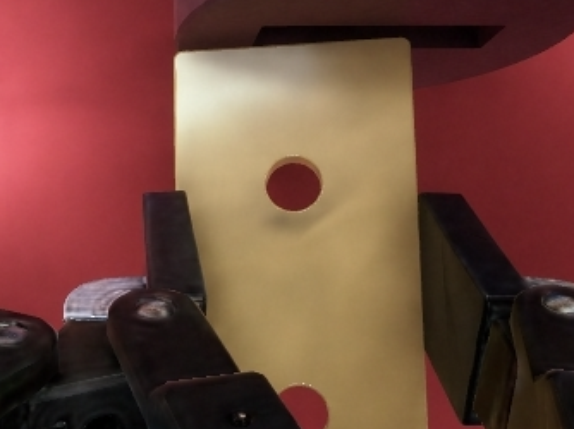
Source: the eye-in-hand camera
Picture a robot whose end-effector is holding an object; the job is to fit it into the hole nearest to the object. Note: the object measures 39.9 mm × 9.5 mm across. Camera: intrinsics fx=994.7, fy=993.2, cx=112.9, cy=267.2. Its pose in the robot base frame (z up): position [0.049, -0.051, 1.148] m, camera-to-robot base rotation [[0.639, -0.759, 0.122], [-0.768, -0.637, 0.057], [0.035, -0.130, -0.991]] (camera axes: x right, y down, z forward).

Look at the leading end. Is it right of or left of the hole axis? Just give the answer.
Left
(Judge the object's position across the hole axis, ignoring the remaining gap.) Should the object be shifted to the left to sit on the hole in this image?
No
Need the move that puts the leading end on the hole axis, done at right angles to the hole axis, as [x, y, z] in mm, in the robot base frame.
[9.4, -10.9, 3.2]
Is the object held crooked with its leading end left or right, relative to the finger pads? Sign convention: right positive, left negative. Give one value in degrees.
0
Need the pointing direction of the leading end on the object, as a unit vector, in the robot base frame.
[0.77, 0.64, 0.00]
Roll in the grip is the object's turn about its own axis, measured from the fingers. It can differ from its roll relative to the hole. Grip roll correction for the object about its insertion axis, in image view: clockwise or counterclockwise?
clockwise
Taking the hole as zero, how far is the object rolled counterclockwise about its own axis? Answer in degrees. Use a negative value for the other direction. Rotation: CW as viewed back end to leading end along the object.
12
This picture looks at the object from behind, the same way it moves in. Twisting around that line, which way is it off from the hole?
Counterclockwise.
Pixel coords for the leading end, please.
(289, 53)
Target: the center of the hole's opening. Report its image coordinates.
(375, 37)
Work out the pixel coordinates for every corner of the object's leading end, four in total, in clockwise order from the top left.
(173, 50), (410, 35), (403, 55), (178, 68)
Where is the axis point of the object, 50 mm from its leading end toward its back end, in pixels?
(297, 337)
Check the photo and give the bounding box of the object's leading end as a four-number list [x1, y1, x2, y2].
[173, 35, 410, 68]
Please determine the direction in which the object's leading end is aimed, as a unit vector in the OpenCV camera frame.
[0.00, -0.99, 0.13]
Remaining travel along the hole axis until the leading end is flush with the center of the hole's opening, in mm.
1.6 mm
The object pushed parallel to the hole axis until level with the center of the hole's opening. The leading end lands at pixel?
(289, 44)
